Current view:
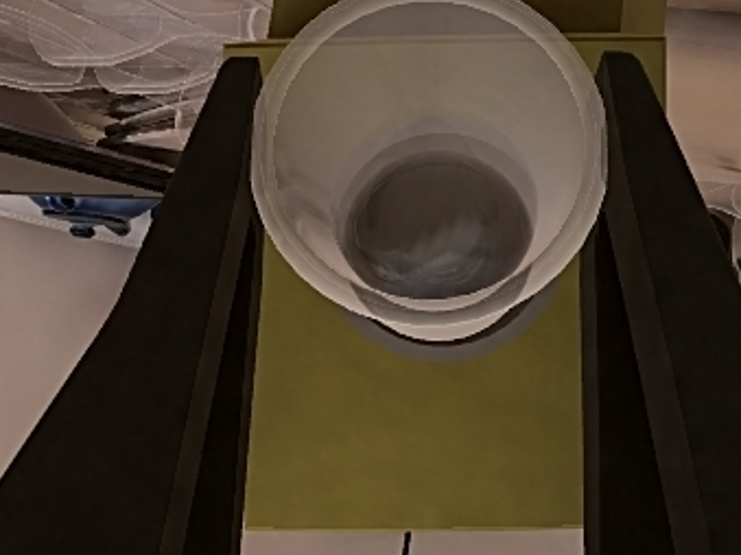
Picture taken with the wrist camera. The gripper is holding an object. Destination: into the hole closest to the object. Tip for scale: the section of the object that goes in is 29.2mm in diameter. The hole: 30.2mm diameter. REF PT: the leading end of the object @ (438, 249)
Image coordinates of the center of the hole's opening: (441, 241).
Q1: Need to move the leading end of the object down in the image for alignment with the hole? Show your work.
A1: Leading end at (438, 249), hole at (441, 241)
Gap along the axis ≈ 9.9 mm
Pushed straight in, it lands at (438, 236)
Its miss has a component of 4.6 px up in the image
Scale that way ≈ 7.09 px/mm
Offset = 4.6 / 7.09 = 0.6 mm
Final answer: yes
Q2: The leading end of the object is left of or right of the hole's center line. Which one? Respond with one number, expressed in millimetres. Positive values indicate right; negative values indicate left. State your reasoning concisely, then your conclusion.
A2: Leading end at (438, 249), hole at (441, 241)
Gap along the axis ≈ 9.9 mm
Pushed straight in, it lands at (438, 236)
Its miss has a component of 3.1 px left
Scale that way ≈ 7.2 px/mm
Offset = 3.1 / 7.2 = 0.4 mm
Final answer: -0.4
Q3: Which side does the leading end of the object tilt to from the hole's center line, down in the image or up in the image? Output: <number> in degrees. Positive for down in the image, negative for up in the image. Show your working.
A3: Leading end at (438, 249)
50 mm back along its center line: (428, 145)
If it were straight, that would be at (438, 346)
The difference has a component of 194.4 px up in the image
At about 10.61 px/mm, that's 194.4 / 10.61 = 18.3 mm
Its back end leans asin(18.3 / 50) = 21° that way, so its leading end points down in the image
Final answer: +21
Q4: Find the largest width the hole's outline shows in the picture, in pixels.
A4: 217
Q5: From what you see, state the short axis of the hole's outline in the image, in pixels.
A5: 212
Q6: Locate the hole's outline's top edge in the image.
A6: (442, 132)
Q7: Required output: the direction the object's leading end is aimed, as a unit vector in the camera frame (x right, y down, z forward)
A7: [0.06, 0.24, 0.97]
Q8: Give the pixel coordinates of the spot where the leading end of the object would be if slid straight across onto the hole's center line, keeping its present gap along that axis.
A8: (441, 254)
